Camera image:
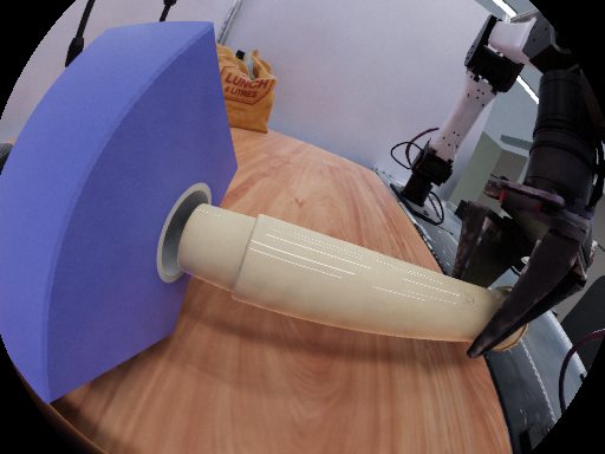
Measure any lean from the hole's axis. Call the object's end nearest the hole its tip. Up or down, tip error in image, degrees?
Down 3°

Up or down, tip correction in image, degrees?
Up 3°

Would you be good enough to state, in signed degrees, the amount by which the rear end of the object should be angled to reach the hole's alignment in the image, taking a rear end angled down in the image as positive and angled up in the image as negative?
+3°

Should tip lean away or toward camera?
away

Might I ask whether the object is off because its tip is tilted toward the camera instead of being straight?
Yes
